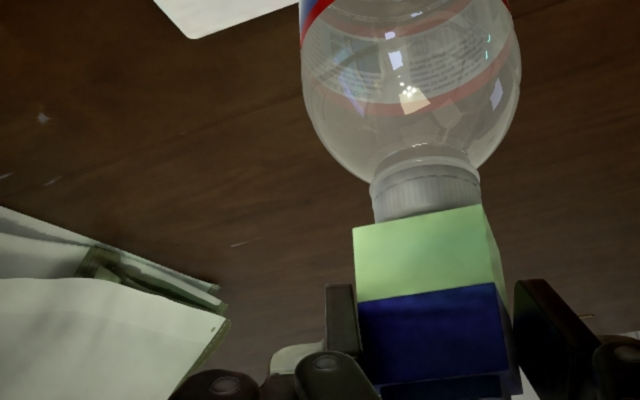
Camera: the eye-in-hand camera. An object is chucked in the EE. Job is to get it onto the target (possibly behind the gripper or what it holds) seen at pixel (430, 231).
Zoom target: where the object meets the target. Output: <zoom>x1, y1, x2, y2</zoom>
<zoom>270, 110, 560, 400</zoom>
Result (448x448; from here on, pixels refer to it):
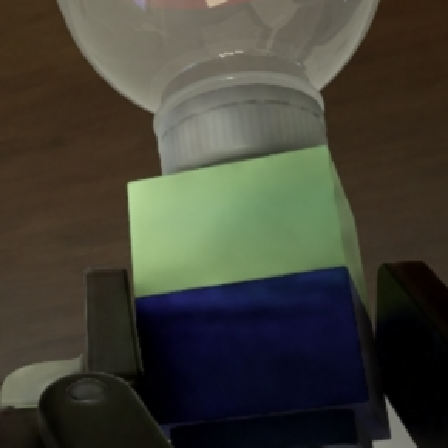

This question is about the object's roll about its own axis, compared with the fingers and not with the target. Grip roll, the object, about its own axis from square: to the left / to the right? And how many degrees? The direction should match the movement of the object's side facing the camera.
left, 21°

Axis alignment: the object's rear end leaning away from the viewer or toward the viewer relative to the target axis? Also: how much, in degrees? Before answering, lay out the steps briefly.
If it were straight, the object would be seen about 66° from end-on
It's seen about 67° from end-on
Its rear end leans 67 - 66 = 1° away from the viewer, so its leading end points toward the viewer
Answer: away, 1°

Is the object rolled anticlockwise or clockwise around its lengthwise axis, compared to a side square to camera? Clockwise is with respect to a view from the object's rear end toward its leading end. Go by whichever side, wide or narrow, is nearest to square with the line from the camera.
anticlockwise

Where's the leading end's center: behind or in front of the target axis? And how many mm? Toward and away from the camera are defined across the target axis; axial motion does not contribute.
behind, 2.3 mm
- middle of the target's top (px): (247, 187)
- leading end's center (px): (245, 199)
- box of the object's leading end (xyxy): [126, 143, 354, 245]
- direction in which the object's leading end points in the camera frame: [-0.04, -0.89, 0.45]
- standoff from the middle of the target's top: 1.2 mm
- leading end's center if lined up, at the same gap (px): (248, 194)
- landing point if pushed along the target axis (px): (245, 193)
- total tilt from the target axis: 1°
